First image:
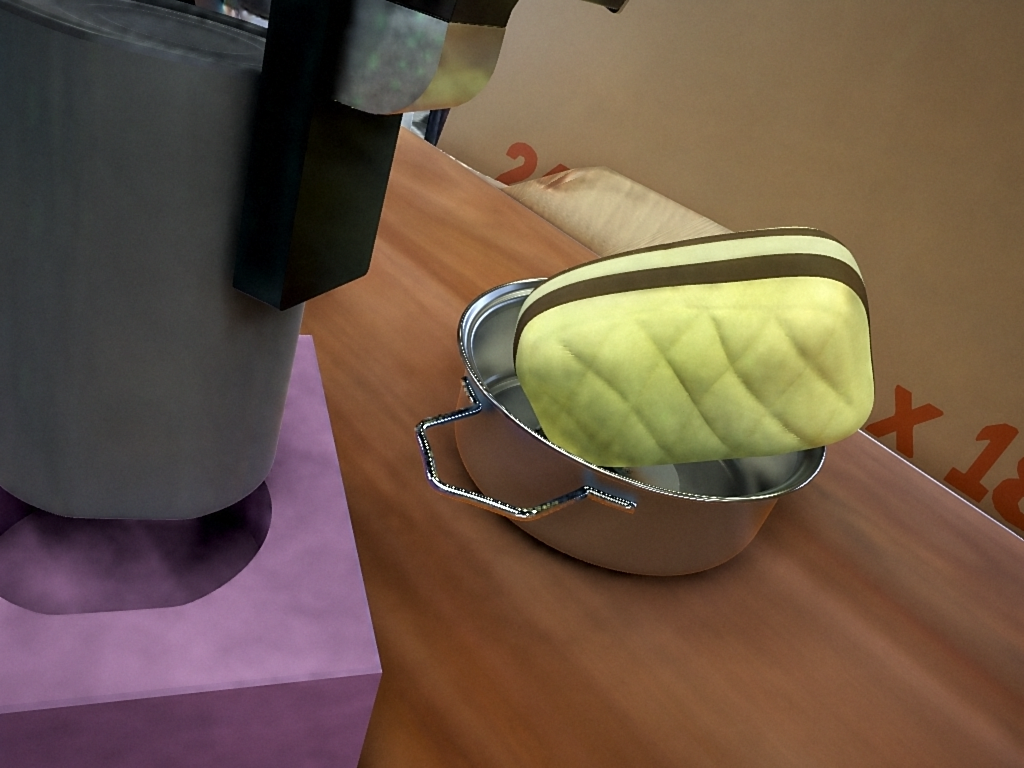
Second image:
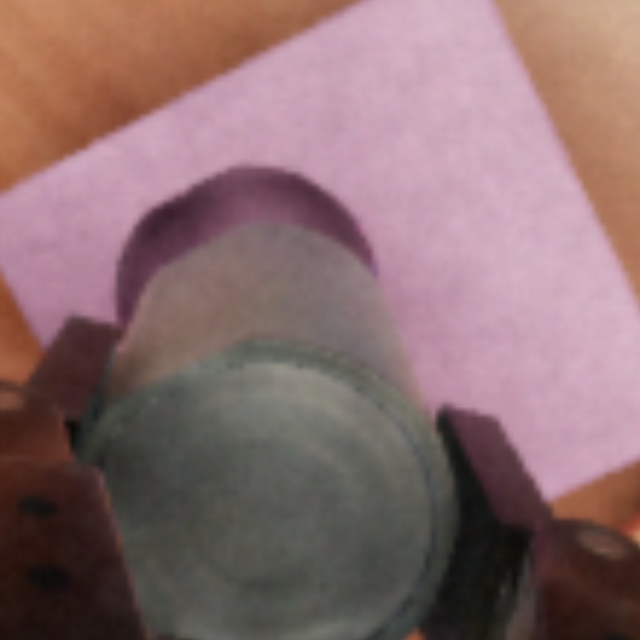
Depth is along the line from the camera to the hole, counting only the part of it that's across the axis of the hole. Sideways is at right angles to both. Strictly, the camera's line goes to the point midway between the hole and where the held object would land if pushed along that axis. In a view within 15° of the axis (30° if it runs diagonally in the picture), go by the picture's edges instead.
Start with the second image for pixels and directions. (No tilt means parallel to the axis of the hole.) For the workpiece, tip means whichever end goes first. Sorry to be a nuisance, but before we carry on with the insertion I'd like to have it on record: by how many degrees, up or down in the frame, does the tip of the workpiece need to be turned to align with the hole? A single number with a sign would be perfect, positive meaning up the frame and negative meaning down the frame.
-6°
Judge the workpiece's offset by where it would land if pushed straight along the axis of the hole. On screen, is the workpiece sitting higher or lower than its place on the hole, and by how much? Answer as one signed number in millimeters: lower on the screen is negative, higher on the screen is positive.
-7.5 mm
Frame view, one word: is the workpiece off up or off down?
down
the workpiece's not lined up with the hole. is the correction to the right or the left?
to the left
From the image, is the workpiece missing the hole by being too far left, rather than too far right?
No
